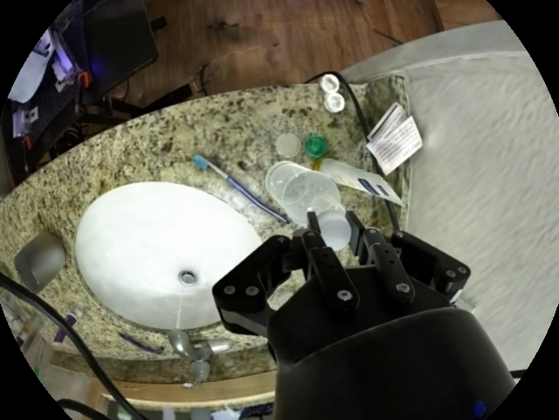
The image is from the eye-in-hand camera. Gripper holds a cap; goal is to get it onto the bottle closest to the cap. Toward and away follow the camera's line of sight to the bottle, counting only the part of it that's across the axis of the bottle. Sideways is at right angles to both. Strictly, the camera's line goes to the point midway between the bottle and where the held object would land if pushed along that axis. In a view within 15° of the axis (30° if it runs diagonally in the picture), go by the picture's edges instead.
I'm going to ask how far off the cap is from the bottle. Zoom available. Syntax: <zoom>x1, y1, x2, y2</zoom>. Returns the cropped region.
<zoom>280, 170, 380, 270</zoom>
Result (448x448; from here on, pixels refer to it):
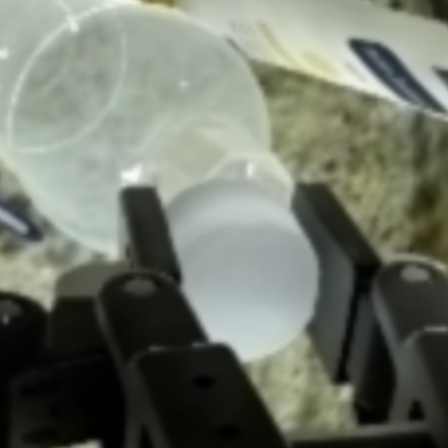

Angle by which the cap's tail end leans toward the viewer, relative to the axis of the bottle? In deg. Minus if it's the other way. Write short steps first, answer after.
Leading end at (223, 247)
10 mm back along its center line: (233, 272)
If it were straight, that would be at (248, 270)
The difference has a component of 8.6 px toward the viewer
At about 4.34 px/mm, that's 8.6 / 4.34 = 2.0 mm
Its tail end leans asin(2.0 / 10) = 12° that way, so its leading end points away from the viewer
Final answer: +12

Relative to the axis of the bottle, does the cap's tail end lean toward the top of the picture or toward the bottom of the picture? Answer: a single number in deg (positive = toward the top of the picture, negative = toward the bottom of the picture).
-12

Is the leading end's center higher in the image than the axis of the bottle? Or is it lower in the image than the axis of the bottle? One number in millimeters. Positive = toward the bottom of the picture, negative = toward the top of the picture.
+8.5

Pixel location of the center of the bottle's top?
(242, 206)

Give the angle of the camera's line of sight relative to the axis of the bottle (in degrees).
37

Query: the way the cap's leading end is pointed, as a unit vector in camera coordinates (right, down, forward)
[0.04, -0.37, 0.93]

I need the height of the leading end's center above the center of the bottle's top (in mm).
4.3

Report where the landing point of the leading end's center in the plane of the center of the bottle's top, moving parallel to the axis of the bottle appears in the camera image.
(212, 239)

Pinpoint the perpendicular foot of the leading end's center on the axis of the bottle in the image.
(253, 214)
